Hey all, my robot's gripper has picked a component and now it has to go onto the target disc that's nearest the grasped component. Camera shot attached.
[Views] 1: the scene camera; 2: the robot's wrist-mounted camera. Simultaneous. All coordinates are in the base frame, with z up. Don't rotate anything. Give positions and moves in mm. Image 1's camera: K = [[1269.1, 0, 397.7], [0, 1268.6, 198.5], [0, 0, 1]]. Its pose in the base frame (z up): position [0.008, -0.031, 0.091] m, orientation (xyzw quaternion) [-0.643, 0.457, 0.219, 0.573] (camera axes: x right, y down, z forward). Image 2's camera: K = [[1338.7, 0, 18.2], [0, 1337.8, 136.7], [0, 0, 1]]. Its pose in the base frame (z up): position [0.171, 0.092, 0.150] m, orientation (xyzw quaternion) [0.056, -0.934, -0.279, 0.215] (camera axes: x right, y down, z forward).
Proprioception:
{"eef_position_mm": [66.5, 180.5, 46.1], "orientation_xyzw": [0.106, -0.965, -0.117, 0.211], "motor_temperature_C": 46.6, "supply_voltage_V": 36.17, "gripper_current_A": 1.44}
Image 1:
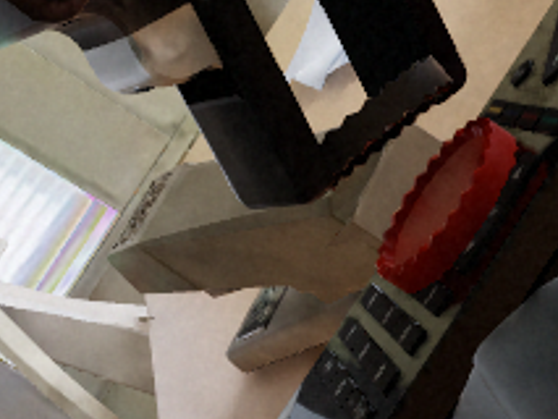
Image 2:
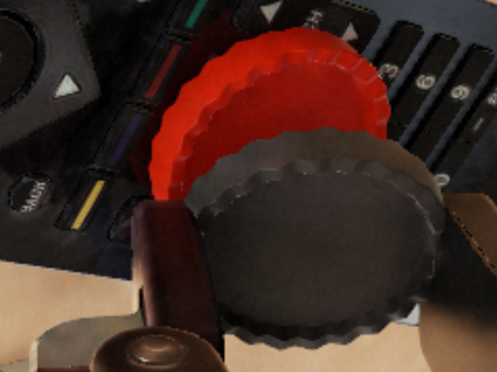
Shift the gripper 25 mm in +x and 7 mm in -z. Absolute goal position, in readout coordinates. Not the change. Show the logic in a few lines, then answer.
Now at [66.5, 180.5, 46.1]
Move by [25.0, 0.0, -7.0]
x: 66.5 + 25.0 = 91.5
y: 180.5 + 0.0 = 180.5
z: 46.1 - 7.0 = 39.1
Final answer: [91.5, 180.5, 39.1]
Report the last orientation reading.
[0.106, -0.965, -0.117, 0.211]
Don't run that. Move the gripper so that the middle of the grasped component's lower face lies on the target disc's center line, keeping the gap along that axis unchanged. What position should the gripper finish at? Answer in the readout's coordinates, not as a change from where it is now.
[63.5, 178.5, 46.1]
